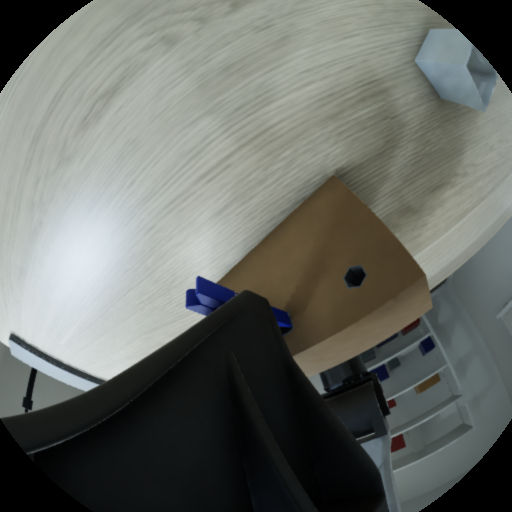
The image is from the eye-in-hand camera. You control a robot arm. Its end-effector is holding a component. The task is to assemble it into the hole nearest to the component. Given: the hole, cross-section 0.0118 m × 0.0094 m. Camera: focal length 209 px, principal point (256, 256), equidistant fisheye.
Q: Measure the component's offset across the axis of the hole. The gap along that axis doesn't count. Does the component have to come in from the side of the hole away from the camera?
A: No
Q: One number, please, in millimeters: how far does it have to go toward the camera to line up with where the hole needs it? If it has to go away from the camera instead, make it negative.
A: -2.2 mm
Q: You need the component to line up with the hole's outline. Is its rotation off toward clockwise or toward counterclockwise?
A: It's off toward counterclockwise.
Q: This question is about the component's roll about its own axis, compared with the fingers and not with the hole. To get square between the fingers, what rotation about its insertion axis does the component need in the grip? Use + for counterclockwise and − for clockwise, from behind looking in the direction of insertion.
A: -6°
